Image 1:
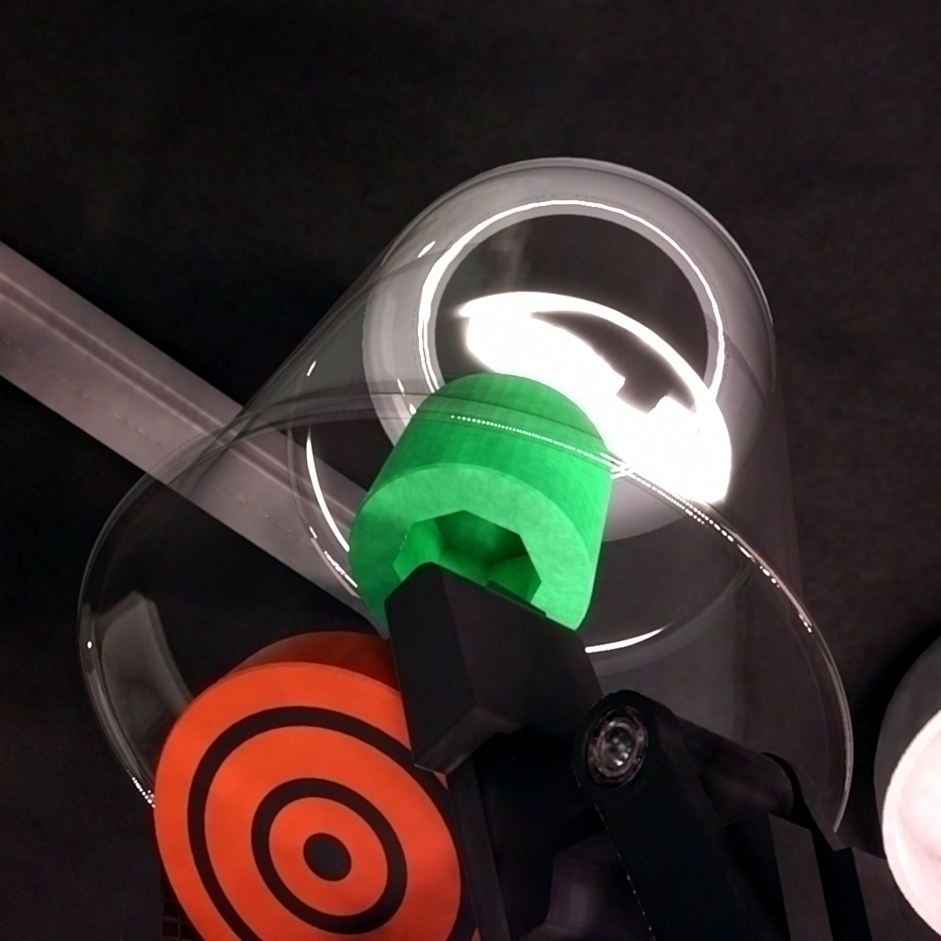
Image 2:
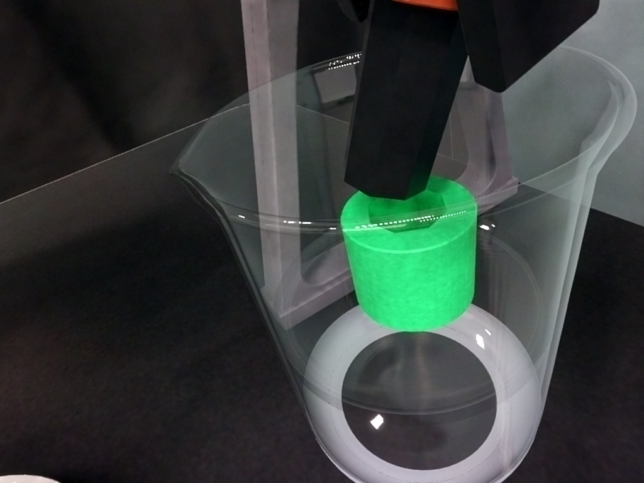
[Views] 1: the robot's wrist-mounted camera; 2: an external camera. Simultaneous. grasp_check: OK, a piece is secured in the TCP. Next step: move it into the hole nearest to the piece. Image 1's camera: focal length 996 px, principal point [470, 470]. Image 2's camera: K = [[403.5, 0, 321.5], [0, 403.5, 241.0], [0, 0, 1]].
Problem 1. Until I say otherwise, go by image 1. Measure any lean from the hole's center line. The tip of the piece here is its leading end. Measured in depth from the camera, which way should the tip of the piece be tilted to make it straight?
Toward the camera

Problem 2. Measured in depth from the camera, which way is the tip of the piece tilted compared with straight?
Away from the camera

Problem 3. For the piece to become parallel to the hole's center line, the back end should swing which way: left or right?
Right

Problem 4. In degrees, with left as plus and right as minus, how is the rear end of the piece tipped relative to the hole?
+11°

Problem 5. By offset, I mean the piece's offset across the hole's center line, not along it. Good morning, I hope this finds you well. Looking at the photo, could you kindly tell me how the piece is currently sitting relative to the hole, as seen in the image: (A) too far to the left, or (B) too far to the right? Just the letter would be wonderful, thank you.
B

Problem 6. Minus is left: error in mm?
6 mm

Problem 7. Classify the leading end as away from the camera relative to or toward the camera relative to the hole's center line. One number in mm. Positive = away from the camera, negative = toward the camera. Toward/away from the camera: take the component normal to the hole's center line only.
+2

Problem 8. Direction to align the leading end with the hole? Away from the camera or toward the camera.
Toward
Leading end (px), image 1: [487, 653]
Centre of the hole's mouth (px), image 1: [466, 573]
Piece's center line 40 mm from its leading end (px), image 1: [363, 810]
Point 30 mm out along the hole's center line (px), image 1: [412, 720]
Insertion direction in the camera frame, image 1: [0.21, -0.51, 0.84]
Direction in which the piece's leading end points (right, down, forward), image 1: [0.32, -0.22, 0.92]
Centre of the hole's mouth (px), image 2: [405, 208]
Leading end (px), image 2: [382, 178]
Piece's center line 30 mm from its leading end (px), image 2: [413, 49]
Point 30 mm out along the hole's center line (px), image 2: [395, 101]
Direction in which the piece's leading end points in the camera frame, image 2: [-0.12, 0.78, 0.62]
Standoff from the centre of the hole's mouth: 13 mm
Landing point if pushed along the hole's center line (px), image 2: [388, 219]
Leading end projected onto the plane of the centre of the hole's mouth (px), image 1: [505, 596]

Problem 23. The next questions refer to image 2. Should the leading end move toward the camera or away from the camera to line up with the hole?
Away
